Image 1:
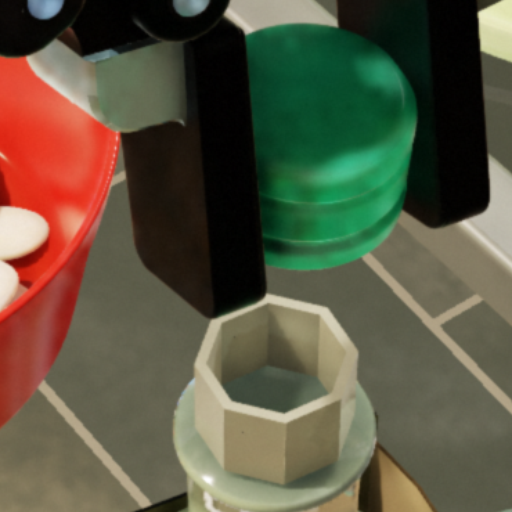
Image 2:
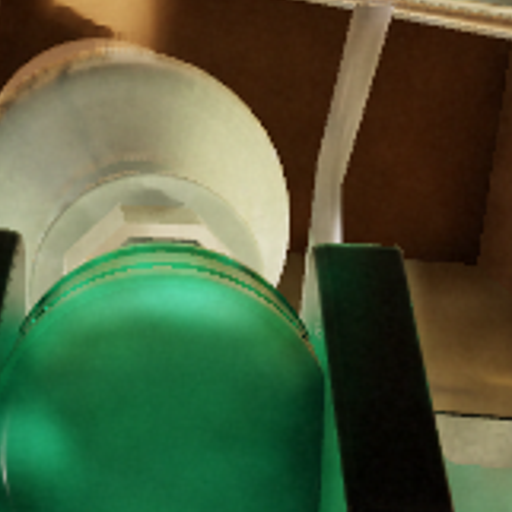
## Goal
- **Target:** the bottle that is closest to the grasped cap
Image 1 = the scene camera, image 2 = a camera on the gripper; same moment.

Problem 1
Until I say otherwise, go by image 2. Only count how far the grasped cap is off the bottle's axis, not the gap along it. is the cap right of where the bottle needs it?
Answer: no

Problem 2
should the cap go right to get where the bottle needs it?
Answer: yes

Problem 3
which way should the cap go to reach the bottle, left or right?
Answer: right

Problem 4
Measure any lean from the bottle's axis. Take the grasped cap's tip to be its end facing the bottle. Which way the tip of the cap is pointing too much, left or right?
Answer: It points too much to the right.

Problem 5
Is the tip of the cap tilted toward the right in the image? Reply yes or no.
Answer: yes

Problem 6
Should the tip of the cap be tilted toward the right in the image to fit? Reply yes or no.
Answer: no
